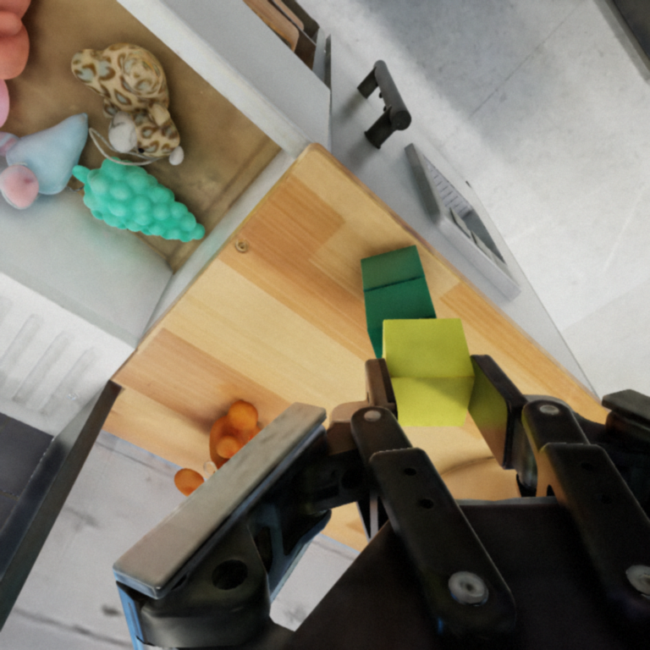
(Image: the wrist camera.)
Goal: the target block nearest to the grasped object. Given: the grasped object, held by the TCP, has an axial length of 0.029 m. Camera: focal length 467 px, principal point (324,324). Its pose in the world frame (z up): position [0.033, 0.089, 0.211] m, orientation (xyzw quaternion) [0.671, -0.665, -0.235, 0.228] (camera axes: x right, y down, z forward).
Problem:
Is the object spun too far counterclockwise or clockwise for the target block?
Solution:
Clockwise
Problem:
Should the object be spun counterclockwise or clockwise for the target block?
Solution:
Counterclockwise
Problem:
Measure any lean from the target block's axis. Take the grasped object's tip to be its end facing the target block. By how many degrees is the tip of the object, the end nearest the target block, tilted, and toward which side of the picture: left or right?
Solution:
3° to the right
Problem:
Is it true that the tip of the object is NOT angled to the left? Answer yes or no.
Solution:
yes
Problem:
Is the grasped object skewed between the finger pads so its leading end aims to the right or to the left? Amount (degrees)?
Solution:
right, 3°
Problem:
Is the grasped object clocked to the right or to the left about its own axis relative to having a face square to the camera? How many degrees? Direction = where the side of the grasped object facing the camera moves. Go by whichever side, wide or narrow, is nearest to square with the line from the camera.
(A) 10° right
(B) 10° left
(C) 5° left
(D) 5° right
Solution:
A
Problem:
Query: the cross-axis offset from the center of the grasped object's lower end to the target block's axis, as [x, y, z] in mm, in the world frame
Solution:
[-10.3, 2.0, 0.0]
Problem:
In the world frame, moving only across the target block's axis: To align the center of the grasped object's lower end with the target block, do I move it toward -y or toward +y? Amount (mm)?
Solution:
+y, 2.0 mm
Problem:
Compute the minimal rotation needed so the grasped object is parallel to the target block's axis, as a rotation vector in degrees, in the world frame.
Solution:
[2, 5, 0]
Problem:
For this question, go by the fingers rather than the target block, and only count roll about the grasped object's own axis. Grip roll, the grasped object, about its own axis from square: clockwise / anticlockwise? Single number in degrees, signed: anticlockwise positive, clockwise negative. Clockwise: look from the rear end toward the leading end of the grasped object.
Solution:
+1
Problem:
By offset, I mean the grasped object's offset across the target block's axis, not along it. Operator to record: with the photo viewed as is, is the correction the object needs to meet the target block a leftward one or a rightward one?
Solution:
Leftward
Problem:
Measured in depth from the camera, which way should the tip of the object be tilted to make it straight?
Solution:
Away from the camera
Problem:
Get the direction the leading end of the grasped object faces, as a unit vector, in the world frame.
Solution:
[0.09, -0.03, -1.00]
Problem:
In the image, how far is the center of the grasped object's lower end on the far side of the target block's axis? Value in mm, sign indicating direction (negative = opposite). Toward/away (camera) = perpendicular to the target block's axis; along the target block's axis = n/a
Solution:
-9.4
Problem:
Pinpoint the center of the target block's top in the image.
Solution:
(408,348)
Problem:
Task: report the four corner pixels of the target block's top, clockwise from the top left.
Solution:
(366,331), (436,314), (447,365), (382,378)
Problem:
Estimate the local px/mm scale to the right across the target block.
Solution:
2.4
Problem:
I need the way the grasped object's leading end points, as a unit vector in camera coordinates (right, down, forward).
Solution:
[0.04, -0.69, 0.73]
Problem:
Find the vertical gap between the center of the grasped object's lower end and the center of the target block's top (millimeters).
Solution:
9.4 mm
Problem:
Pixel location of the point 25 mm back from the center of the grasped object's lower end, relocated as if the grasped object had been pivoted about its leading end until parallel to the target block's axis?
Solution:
(429,389)
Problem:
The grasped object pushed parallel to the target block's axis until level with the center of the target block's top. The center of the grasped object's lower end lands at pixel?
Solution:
(415,329)
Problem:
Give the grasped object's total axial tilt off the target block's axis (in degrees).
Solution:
5°
